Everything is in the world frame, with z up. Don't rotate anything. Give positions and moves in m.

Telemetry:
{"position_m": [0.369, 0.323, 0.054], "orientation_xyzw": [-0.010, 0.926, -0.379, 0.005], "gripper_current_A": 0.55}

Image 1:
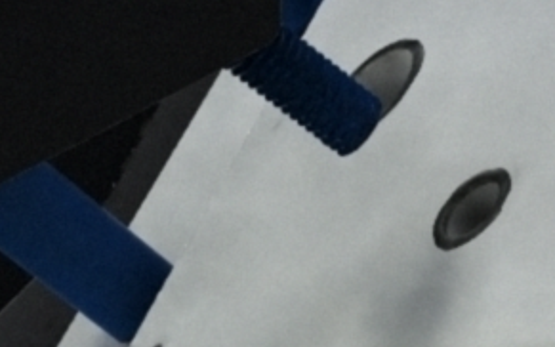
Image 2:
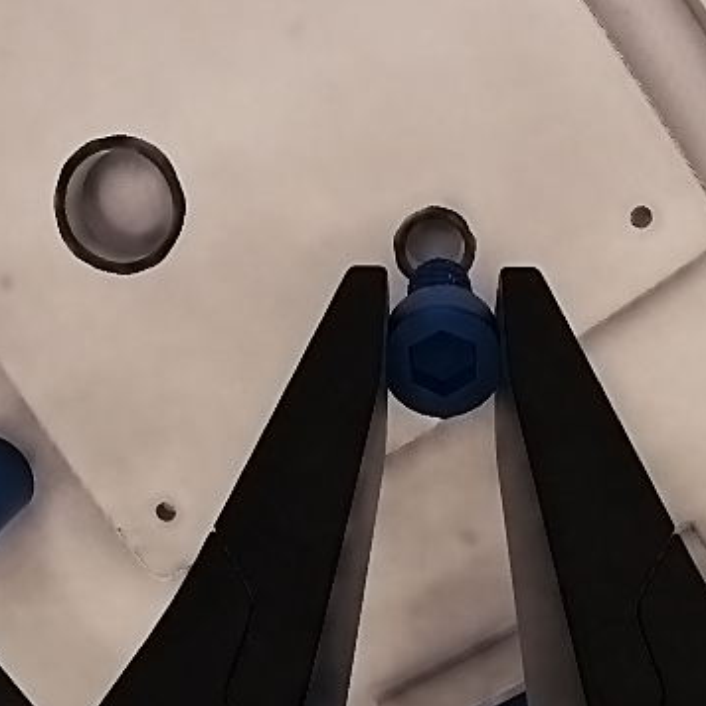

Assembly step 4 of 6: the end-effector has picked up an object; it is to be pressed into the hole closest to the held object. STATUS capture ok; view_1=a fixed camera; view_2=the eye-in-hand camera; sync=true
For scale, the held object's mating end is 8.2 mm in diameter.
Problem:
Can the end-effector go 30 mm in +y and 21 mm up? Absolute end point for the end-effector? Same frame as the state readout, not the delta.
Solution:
[0.369, 0.353, 0.075]
